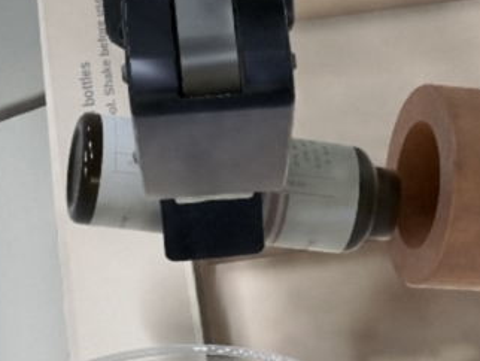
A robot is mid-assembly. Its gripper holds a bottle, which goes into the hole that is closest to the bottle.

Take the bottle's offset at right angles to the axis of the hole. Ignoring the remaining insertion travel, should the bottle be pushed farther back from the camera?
Yes.
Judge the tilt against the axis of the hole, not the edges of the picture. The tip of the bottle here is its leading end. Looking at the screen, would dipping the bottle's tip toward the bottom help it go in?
No
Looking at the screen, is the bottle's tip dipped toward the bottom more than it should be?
Yes
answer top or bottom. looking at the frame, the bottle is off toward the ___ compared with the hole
bottom
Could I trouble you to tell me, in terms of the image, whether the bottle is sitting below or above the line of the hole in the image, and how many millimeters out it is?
Below, 4.7 mm
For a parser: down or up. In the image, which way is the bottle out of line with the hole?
down
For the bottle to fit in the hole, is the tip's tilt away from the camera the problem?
No
